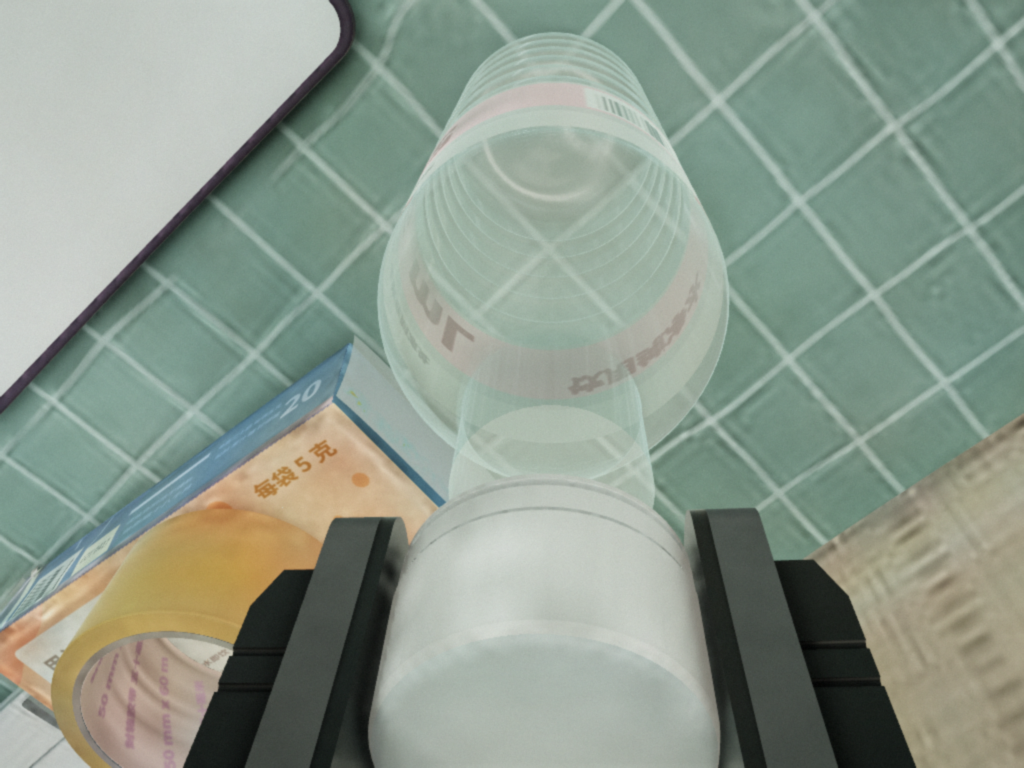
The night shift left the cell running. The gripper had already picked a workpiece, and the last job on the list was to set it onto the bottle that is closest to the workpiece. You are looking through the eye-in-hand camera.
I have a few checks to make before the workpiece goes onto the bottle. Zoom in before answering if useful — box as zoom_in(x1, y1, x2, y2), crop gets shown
zoom_in(220, 158, 830, 768)
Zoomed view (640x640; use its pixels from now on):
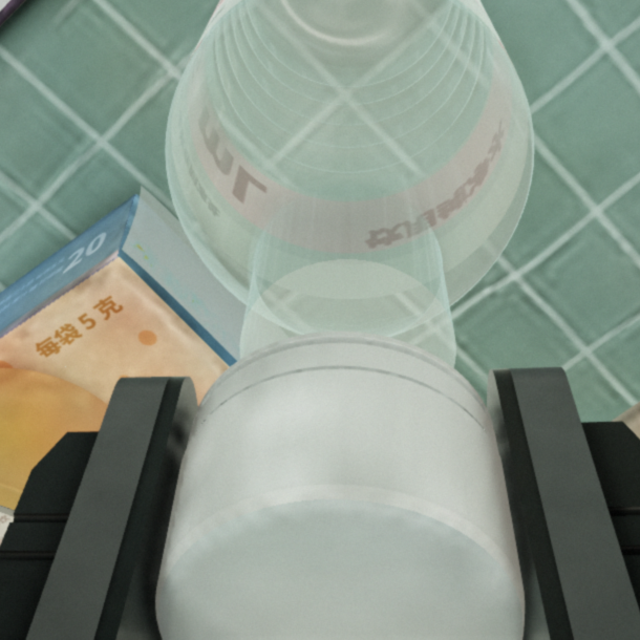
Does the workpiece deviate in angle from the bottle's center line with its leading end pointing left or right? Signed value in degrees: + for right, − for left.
0
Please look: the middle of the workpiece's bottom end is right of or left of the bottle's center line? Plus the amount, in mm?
0 mm
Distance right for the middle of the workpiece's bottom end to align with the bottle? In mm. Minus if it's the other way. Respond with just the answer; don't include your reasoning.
0
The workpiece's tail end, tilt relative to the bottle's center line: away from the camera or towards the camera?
Away
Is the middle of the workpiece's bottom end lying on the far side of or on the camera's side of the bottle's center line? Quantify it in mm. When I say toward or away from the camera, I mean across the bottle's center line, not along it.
Camera's side, 2 mm
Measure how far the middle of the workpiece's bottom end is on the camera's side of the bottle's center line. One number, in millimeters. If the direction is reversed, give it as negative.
2
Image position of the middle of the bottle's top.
(347,353)
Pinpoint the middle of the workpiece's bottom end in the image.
(342,452)
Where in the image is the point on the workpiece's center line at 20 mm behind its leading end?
(339,623)
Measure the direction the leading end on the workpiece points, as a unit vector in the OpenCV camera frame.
[0.05, -0.51, 0.86]
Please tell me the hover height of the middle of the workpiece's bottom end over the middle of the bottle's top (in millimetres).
20 mm
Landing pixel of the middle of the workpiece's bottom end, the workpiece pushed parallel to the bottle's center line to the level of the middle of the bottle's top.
(343,342)
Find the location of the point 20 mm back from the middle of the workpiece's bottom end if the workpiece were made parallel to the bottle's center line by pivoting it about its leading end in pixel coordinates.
(340,614)
